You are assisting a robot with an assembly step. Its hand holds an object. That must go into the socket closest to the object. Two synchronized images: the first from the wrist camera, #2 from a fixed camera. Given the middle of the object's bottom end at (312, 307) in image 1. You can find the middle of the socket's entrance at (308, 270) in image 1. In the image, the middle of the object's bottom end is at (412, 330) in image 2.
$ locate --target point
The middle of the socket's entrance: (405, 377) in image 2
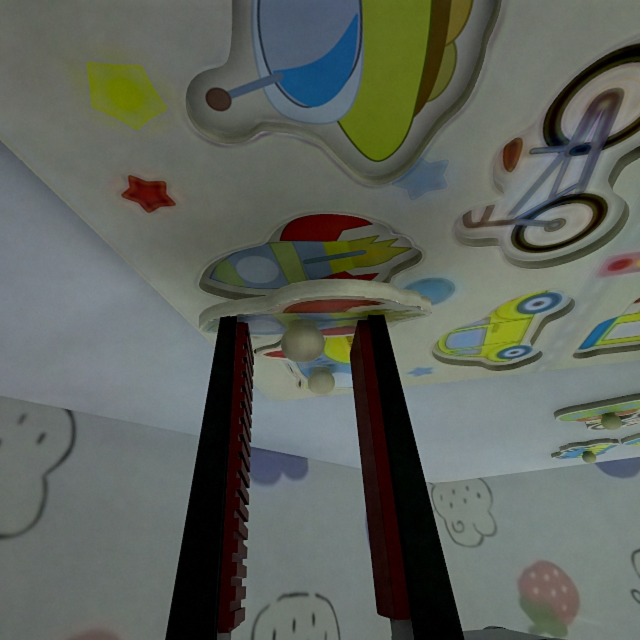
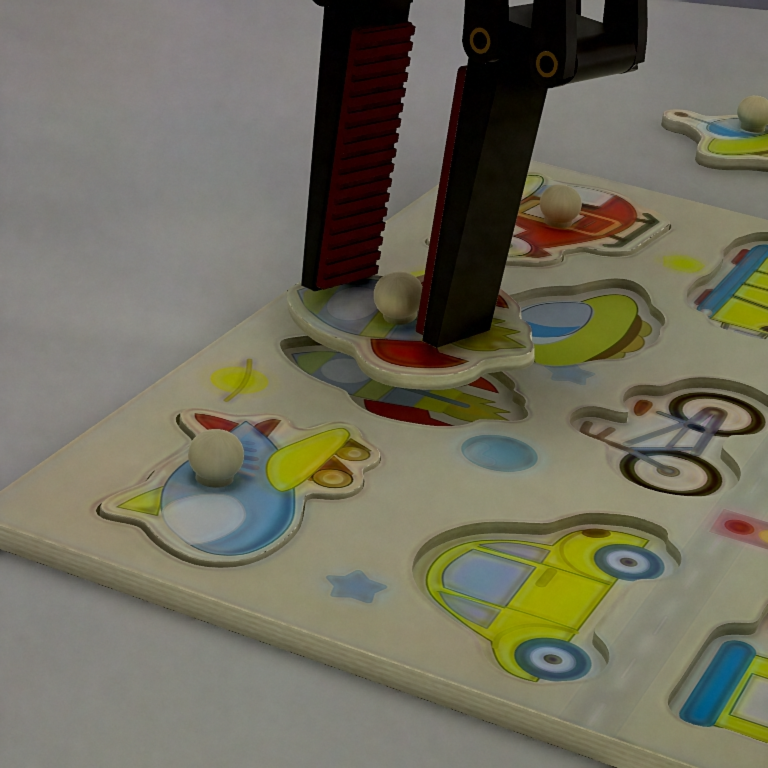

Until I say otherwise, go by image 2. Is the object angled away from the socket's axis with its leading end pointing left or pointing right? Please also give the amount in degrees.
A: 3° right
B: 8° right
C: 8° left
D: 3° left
B
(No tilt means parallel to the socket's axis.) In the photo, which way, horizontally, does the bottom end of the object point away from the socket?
Right
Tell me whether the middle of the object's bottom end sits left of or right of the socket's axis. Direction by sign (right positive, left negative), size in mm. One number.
+0.5
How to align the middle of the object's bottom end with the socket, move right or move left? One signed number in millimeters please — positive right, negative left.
-0.5
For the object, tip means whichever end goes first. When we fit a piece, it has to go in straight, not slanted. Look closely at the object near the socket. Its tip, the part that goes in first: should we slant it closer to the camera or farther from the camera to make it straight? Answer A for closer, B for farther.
A
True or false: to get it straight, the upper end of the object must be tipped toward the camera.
False
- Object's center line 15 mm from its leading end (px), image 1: (313, 356)
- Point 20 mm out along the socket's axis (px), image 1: (310, 325)
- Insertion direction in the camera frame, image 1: [-0.05, -0.87, 0.49]
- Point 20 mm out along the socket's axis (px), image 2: (413, 308)
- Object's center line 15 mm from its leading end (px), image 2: (409, 283)
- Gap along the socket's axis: 13.8 mm
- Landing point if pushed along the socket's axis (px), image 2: (407, 377)
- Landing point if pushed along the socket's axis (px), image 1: (310, 270)
